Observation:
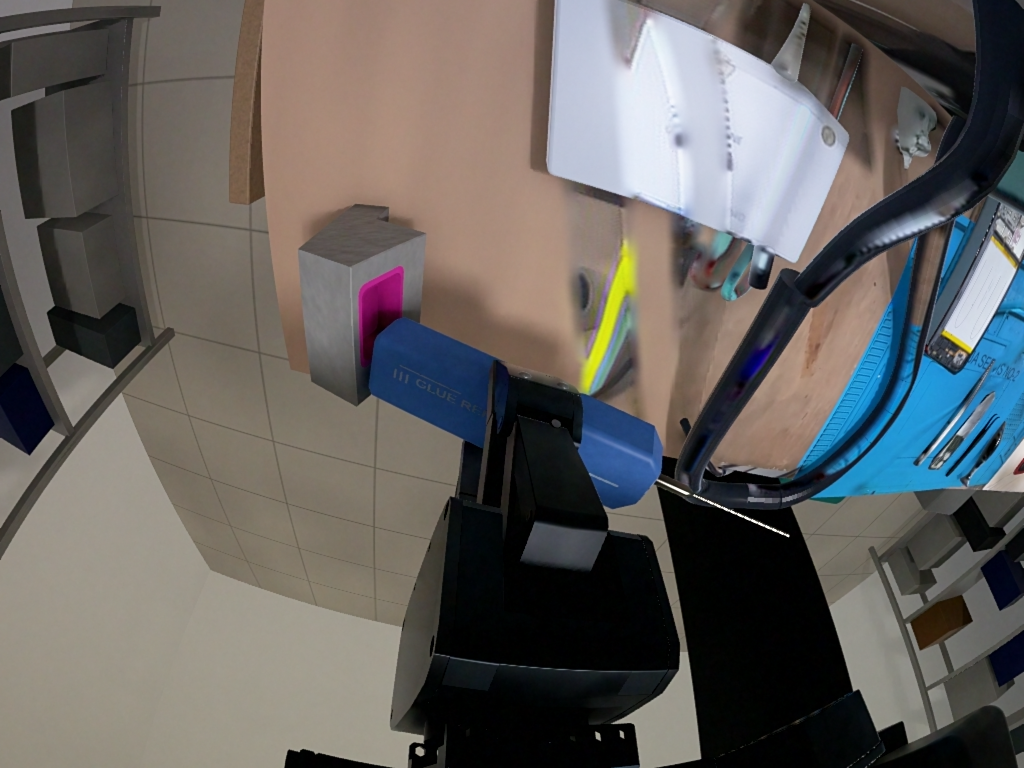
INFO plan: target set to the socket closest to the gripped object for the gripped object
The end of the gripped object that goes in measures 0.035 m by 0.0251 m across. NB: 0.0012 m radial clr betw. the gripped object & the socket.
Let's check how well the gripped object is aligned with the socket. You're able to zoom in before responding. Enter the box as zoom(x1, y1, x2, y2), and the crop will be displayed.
zoom(280, 210, 610, 540)
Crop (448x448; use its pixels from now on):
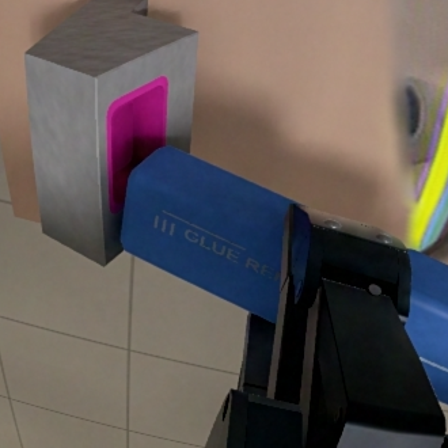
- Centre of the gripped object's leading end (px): [139, 195]
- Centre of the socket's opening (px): [138, 145]
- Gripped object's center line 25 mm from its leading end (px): [202, 224]
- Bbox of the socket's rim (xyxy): [110, 82, 164, 208]
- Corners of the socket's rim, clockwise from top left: [110, 110], [164, 82], [161, 173], [113, 208]
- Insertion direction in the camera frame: [-0.89, -0.38, 0.25]
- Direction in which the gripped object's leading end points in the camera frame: [-0.91, -0.41, 0.06]
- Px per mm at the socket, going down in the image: 3.0
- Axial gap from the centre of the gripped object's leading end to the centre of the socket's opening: 3.6 mm
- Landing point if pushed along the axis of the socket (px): [131, 191]
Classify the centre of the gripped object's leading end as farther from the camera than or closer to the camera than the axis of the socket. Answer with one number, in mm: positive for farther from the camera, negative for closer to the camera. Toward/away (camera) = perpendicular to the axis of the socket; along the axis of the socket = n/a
+8.2
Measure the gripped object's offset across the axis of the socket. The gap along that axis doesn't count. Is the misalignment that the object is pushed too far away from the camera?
Yes
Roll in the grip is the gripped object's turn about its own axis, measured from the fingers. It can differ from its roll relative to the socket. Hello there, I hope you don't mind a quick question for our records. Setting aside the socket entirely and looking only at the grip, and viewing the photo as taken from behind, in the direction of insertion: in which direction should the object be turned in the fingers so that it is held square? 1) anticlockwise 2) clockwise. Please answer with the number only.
2
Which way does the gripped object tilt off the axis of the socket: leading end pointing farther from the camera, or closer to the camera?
Closer
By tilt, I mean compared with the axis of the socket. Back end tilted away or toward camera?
away
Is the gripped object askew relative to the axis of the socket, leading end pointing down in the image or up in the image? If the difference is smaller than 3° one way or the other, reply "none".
none
